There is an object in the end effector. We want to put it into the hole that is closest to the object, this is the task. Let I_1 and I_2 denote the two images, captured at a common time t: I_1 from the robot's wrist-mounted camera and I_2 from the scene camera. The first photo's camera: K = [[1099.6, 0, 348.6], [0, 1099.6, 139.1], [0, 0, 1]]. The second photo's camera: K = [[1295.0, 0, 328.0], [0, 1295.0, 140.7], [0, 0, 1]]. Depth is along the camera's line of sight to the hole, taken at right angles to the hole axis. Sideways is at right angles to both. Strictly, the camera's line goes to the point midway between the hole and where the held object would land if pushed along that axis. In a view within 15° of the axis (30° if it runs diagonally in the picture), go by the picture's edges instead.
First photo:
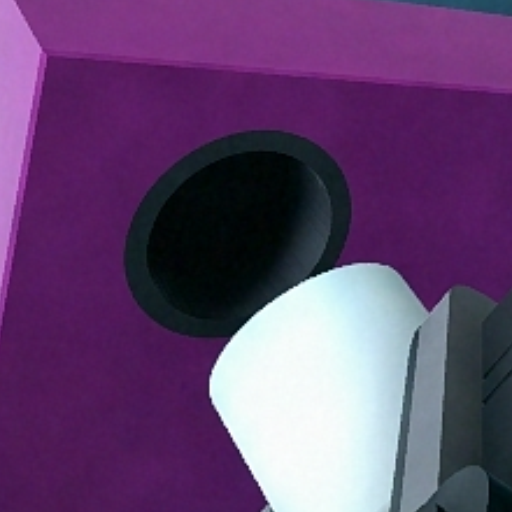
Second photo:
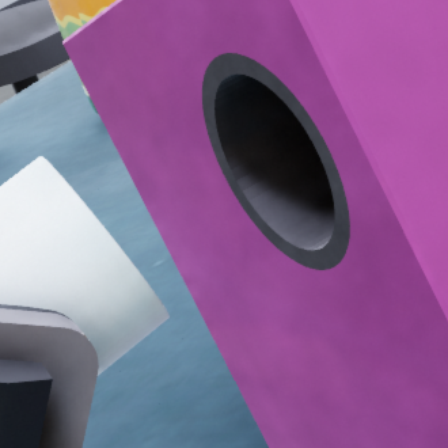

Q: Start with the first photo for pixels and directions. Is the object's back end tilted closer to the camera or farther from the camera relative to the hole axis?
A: Farther
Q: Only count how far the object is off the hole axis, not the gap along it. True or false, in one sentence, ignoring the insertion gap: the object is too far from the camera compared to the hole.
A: False, it is not too far from the camera.
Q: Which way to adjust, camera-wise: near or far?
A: Far.
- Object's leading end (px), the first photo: (309, 341)
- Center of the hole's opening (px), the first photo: (242, 238)
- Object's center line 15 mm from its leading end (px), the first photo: (380, 449)
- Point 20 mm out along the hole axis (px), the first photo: (303, 326)
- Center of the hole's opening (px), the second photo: (272, 163)
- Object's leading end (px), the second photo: (105, 236)
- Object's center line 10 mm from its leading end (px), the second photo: (39, 288)
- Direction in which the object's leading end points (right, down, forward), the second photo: [0.76, -0.61, 0.22]
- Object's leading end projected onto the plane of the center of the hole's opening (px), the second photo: (270, 147)
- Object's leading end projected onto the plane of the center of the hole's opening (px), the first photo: (230, 226)
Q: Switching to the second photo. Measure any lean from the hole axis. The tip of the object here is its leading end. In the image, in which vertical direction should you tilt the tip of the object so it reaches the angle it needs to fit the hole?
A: Down
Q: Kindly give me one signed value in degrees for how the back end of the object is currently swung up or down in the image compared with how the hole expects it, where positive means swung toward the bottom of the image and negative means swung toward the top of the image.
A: +10°
